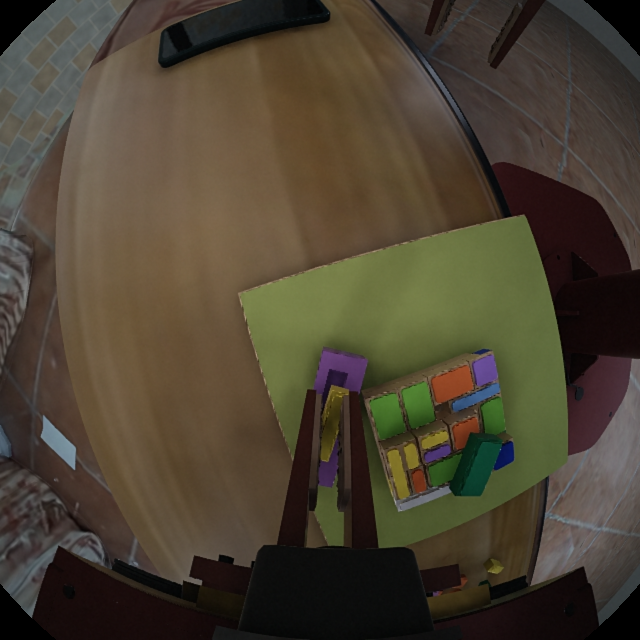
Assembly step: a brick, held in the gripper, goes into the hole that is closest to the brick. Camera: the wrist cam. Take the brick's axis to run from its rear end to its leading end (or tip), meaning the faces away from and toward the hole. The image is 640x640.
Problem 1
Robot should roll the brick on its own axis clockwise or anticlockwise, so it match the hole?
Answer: anticlockwise
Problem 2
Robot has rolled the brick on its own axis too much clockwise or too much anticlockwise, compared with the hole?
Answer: clockwise
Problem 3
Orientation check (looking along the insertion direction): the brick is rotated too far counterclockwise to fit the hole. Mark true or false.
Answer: False
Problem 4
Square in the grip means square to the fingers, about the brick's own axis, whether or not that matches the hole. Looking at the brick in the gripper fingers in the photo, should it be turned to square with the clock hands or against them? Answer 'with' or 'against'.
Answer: against
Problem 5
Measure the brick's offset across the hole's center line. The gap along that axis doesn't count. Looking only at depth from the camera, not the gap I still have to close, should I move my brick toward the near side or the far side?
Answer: Toward the near side.
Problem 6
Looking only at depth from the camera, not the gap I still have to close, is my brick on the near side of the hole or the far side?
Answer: It's on the far side.
